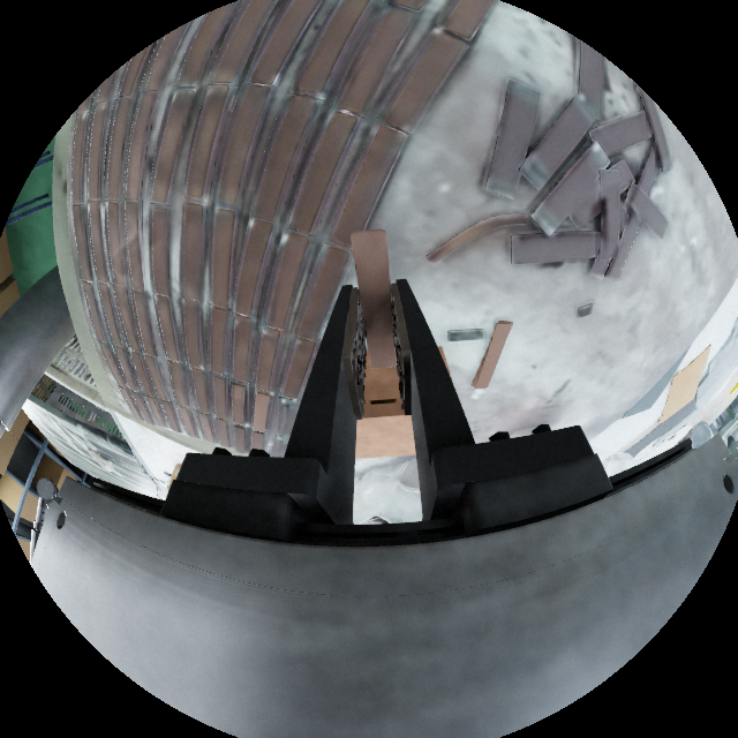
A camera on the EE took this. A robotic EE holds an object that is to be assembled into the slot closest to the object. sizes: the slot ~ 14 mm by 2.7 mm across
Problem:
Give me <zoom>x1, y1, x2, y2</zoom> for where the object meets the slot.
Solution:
<zoom>300, 280, 450, 430</zoom>
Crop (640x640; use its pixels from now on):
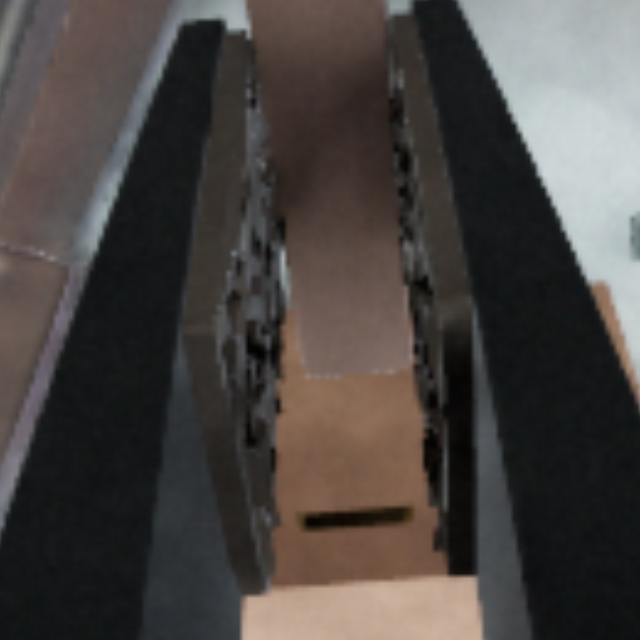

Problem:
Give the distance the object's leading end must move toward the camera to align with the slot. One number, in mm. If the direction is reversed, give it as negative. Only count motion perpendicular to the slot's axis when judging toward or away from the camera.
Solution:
-3.8
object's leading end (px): (357, 375)
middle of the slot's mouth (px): (355, 518)
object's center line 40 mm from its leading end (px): (322, 58)
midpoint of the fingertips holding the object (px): (331, 135)
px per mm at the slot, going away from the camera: 5.9
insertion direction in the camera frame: [0.12, 0.71, 0.70]
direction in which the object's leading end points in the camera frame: [0.11, 0.71, 0.69]
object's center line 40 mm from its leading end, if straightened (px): (321, 60)
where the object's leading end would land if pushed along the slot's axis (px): (375, 539)
